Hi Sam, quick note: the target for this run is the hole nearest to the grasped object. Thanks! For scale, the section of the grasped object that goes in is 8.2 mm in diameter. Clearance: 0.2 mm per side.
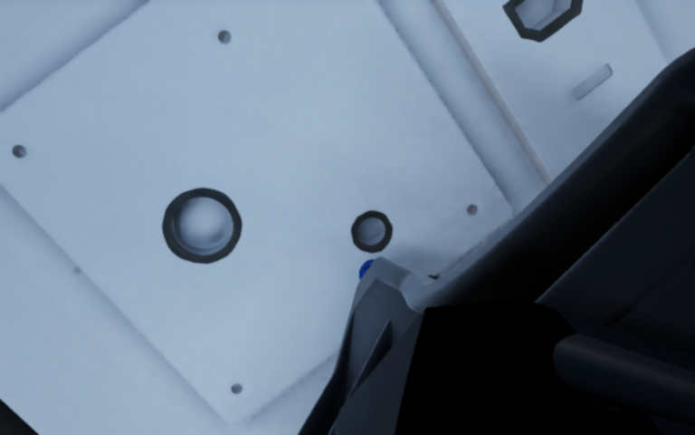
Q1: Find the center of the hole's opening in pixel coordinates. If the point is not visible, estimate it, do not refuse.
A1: (371, 232)
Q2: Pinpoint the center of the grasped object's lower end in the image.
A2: (372, 273)
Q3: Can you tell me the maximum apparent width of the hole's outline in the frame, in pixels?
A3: 29
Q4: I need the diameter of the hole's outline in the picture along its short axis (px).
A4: 28
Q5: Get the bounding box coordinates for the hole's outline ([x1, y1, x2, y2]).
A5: [357, 217, 386, 246]
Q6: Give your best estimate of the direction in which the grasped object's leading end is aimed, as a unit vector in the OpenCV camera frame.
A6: [-0.22, -0.09, 0.97]
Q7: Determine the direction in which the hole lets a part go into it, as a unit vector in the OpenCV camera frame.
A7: [-0.18, -0.22, 0.96]
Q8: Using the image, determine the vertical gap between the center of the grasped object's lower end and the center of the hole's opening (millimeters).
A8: 13.0
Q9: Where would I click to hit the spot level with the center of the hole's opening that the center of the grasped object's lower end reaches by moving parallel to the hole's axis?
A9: (363, 260)
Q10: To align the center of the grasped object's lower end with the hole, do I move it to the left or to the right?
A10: right
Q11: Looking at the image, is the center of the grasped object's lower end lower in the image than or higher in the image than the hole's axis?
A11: lower
